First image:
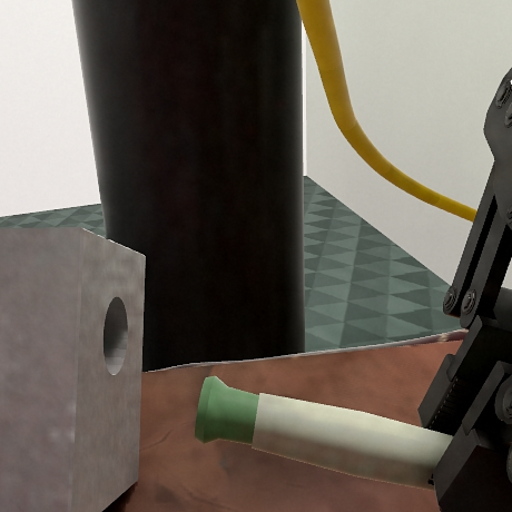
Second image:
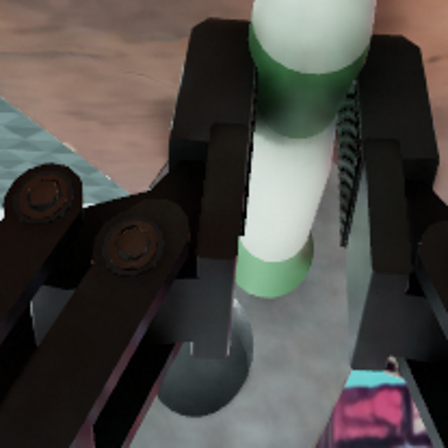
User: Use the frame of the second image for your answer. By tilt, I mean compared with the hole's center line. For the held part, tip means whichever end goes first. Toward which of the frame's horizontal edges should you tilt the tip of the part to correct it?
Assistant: Toward the top edge
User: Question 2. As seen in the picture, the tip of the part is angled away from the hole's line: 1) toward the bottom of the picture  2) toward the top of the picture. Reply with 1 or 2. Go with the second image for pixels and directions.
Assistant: 1
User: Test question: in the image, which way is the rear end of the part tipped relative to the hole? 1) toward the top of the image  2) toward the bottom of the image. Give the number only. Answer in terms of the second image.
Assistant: 1
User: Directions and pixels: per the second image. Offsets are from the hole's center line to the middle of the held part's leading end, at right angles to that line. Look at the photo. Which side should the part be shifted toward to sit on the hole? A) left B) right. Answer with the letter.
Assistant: A
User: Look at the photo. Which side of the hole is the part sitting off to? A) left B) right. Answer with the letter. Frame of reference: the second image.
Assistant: B
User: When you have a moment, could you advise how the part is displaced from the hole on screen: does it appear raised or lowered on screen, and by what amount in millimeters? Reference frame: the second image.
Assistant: Raised, 11 mm
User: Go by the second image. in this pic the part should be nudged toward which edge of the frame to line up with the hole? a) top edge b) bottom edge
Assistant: b
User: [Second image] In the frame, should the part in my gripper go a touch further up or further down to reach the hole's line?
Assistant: down
